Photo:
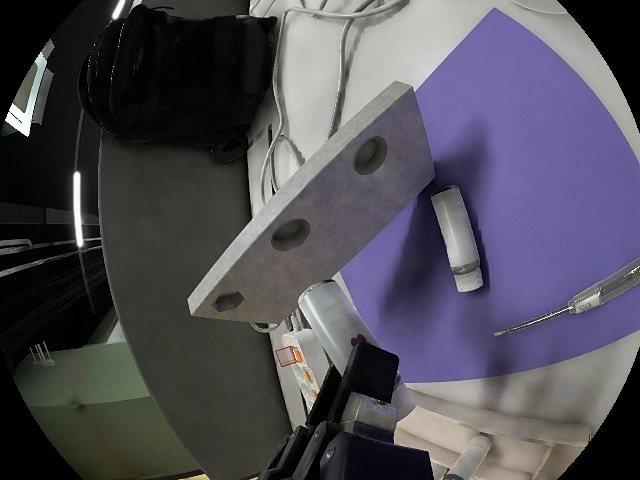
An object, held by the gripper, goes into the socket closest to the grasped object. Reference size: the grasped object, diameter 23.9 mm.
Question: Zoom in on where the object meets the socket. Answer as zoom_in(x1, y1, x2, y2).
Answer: zoom_in(210, 180, 420, 390)
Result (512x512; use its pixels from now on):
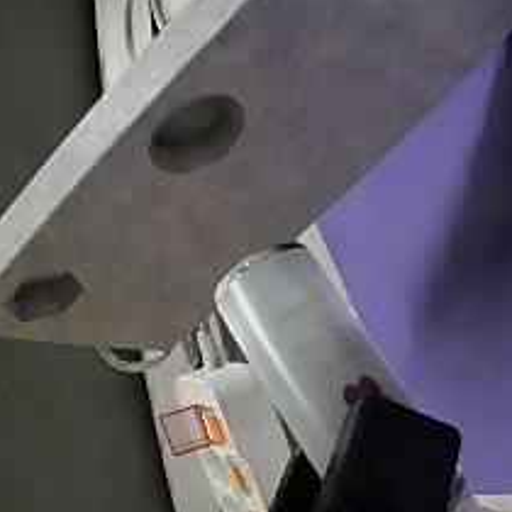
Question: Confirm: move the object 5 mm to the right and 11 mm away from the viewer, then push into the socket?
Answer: No. That move goes the wrong way. Tilt the object's tail end 4 deg toward the viewer, pivoting on its leading end. Shift the object 5 mm to the right and 11 mm toward the viewer. Then push it straight in.
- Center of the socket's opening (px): (197, 135)
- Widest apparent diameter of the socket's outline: 106 px
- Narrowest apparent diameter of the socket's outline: 67 px
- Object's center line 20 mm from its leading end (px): (306, 346)
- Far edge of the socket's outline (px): (214, 162)
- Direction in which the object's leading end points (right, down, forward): [-0.50, -0.70, 0.51]
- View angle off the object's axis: 69 deg
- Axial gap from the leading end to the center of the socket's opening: 33 mm
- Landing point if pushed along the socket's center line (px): (195, 170)
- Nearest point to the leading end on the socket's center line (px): (266, 239)
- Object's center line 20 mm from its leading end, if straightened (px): (306, 344)
